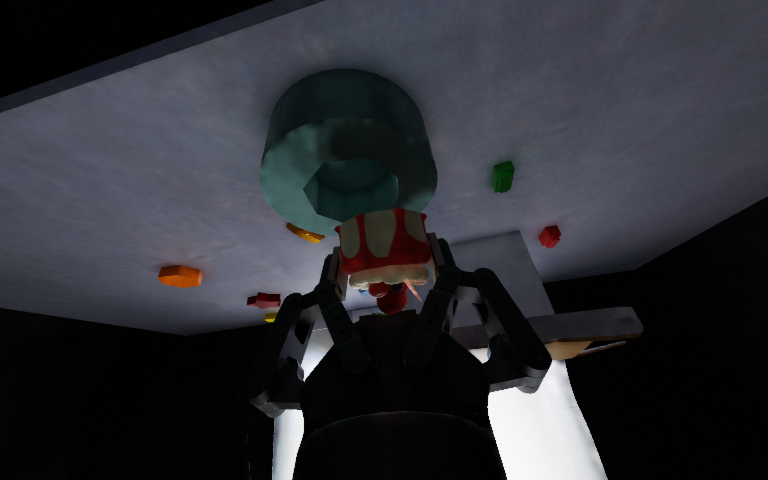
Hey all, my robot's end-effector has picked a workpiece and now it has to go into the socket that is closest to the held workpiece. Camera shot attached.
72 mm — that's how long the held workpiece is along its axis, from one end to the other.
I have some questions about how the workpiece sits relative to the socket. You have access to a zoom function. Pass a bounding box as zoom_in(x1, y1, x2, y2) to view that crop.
zoom_in(230, 90, 490, 350)
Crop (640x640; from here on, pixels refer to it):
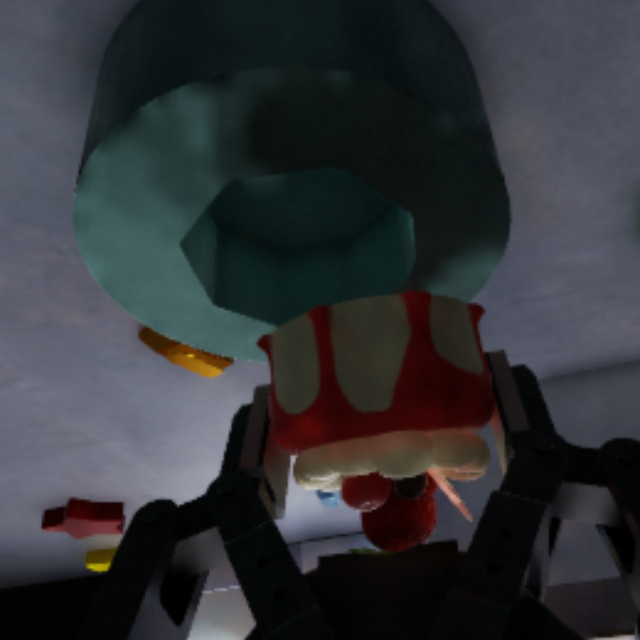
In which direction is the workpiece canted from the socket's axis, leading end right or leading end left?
left
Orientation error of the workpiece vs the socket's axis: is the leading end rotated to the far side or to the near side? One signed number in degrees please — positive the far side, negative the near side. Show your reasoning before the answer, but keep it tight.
If it were straight, the workpiece would be seen about 57° from end-on
It's seen about 74° from end-on
Its rear end leans 74 - 57 = 17° to the far side, so its leading end points to the near side
Answer: -17
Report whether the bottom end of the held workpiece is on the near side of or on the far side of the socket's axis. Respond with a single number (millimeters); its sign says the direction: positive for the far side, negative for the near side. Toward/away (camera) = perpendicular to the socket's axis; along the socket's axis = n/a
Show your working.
Leading end at [370, 332], socket at [302, 260]
Gap along the axis ≈ 19.4 mm
Pushed straight in, it lands at [364, 281]
Its miss has a component of 26.0 px to the far side
Scale that way ≈ 2.03 px/mm
Offset = 26.0 / 2.03 = 12.8 mm
Answer: 12.8
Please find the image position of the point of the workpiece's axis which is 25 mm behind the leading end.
[382, 412]
